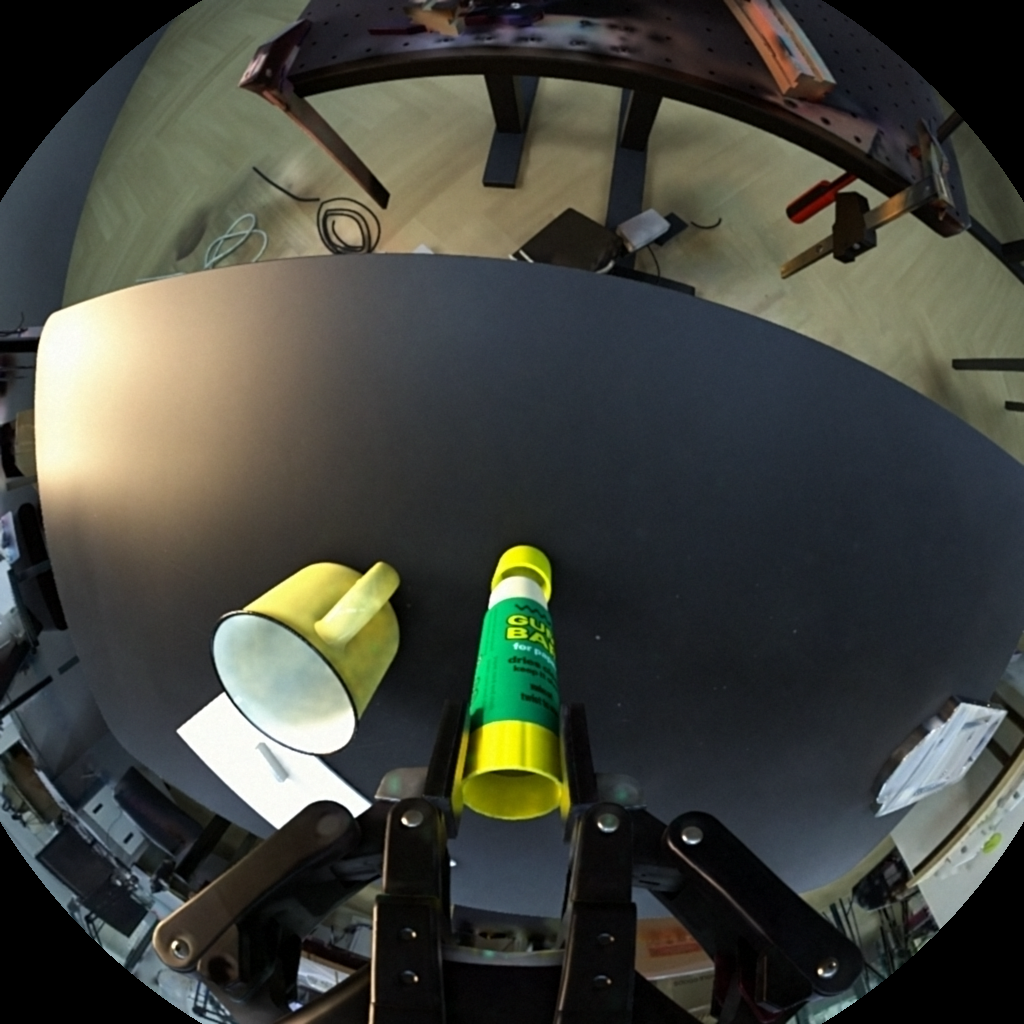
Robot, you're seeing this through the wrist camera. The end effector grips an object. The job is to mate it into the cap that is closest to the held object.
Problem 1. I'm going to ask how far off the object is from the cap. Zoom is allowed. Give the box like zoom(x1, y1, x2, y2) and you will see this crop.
zoom(370, 480, 660, 770)
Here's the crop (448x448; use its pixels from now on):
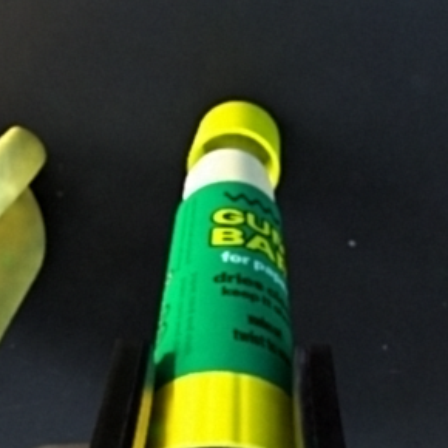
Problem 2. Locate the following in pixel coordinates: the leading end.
[229, 182]
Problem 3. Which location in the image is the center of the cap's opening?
[233, 170]
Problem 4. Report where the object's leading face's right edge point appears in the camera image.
[268, 187]
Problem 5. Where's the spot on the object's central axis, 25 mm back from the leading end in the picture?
[228, 227]
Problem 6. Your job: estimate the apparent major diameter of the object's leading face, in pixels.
78
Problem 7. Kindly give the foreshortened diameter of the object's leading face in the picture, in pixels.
67
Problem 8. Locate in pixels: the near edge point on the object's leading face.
[236, 148]
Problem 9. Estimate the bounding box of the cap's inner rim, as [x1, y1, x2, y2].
[192, 132, 274, 206]
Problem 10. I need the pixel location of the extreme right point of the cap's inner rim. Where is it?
[273, 177]
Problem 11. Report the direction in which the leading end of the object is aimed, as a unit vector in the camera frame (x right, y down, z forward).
[0.03, -0.32, 0.95]
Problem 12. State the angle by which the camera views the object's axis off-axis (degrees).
30.6
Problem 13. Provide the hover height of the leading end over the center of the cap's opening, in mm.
12.5
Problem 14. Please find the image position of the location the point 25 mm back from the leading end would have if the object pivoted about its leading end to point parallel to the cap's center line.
[222, 221]
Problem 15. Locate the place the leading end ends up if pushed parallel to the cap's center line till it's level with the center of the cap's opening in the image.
[232, 166]
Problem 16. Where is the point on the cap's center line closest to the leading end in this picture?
[230, 187]
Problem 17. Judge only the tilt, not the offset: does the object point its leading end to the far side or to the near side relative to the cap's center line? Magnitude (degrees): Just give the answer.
3.7° to the near side
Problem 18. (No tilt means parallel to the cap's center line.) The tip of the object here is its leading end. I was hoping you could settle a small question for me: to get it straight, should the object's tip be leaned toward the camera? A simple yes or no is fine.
No
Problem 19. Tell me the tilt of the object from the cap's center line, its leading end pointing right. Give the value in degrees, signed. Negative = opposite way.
-4.4
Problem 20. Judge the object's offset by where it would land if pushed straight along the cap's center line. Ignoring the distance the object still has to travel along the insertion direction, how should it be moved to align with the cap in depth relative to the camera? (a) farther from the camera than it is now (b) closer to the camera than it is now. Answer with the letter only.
a
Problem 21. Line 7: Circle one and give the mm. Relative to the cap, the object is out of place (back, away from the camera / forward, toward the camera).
Forward, toward the camera, 1.5 mm
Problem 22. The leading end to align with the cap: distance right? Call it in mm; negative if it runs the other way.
+0.4
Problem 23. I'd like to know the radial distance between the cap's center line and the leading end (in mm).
1.6
